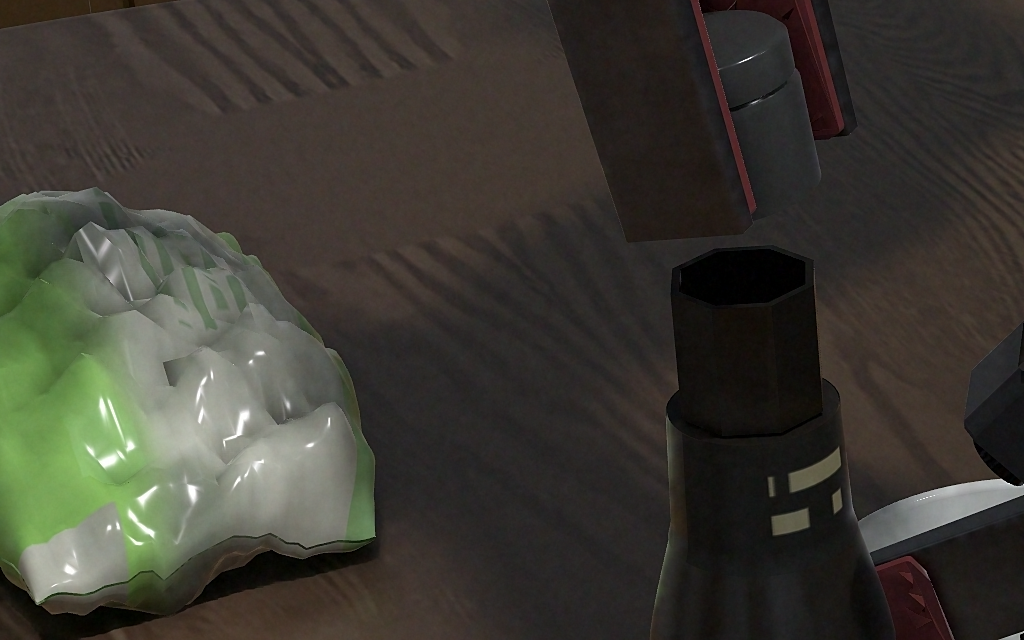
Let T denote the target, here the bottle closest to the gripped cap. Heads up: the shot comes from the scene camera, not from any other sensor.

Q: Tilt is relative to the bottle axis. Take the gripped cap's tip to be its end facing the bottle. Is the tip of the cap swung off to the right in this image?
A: Yes.
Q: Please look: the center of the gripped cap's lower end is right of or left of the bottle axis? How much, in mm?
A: 1 mm left
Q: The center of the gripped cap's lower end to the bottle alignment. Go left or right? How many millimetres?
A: 1 mm right
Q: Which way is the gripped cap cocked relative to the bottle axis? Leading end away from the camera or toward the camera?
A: toward
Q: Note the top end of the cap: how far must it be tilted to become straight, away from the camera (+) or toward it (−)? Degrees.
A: -3.4°
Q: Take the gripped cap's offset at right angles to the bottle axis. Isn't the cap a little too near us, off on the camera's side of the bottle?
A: Yes
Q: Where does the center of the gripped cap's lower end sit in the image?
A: [728, 192]
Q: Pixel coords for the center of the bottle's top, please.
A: [742, 276]
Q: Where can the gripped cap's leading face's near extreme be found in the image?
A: [730, 226]
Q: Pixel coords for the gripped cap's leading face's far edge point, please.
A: [726, 160]
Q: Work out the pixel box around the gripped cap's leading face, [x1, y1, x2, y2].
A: [636, 155, 820, 231]
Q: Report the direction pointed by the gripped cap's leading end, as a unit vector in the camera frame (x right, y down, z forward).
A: [0.22, 0.90, 0.36]
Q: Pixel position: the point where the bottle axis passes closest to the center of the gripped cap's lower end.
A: [733, 177]
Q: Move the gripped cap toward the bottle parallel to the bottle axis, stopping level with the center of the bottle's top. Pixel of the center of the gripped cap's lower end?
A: [736, 292]
